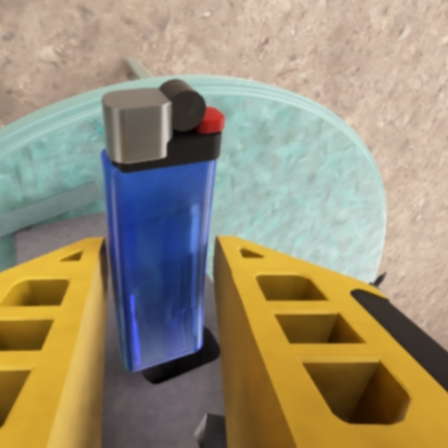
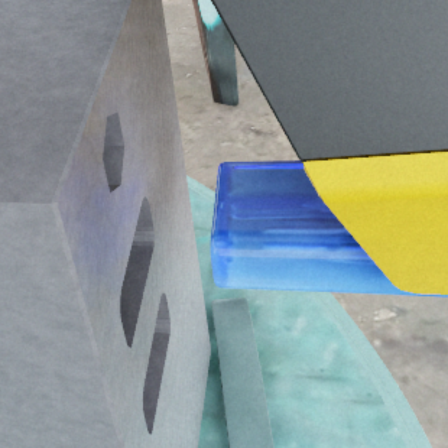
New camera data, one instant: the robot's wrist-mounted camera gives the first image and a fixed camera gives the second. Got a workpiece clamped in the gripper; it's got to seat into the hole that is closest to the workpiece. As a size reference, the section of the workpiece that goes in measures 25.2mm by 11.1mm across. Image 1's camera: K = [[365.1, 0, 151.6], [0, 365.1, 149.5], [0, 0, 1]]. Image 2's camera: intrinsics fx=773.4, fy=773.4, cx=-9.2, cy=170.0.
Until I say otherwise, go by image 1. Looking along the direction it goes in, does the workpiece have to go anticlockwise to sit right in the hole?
Yes
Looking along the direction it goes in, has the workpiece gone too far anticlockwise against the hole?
No
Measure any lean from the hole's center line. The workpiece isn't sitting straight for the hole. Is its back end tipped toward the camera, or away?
Toward
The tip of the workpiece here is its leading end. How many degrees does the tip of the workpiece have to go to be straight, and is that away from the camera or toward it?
2°, toward the camera
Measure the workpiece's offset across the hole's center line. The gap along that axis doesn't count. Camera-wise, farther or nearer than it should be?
Nearer
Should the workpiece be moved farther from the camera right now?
Yes
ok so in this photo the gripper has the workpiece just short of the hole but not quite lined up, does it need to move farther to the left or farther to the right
farther to the right
